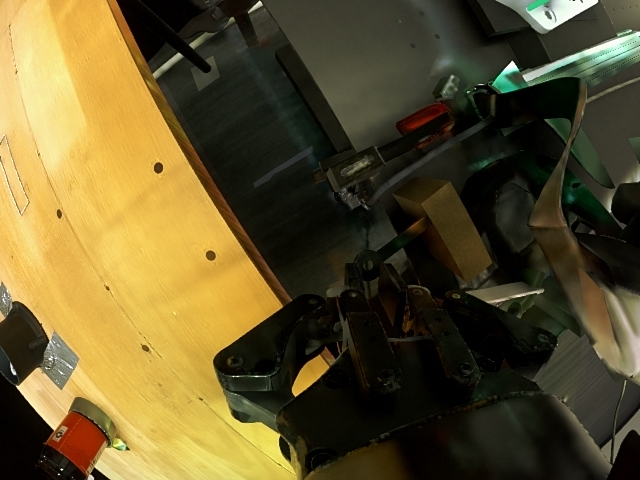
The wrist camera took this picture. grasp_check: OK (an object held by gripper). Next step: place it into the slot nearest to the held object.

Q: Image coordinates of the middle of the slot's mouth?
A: x=428, y=219
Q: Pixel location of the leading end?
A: x=427, y=220
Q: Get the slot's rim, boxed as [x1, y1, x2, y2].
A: [424, 213, 432, 224]
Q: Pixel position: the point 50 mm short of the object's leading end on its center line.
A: x=362, y=270
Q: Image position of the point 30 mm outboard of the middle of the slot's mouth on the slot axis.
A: x=390, y=248
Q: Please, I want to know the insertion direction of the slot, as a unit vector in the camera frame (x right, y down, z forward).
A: [0.79, -0.60, -0.13]
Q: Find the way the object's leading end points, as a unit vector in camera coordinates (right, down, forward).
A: [0.79, -0.60, -0.14]
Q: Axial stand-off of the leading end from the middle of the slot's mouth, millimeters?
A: 2 mm
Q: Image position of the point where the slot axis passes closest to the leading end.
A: x=426, y=221
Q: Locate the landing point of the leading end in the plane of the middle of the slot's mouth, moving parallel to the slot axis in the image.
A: x=429, y=219
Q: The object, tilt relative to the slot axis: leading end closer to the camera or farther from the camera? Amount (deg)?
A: Closer, 0.4°
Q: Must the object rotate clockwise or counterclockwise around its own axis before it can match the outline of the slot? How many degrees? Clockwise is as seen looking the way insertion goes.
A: Hard to tell from this view: probably between 7.0° clockwise and 28.0° counterclockwise. A closer look or another angle would help.
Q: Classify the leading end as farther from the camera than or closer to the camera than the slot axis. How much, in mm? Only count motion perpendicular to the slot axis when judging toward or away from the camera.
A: Hard to tell from this view: somewhere between 14 mm closer and 1 mm closer. A closer look or another angle would help.
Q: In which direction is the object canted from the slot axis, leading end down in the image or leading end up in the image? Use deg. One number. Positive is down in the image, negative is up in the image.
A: -0.4
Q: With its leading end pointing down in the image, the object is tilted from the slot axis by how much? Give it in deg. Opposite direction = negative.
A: -0.4
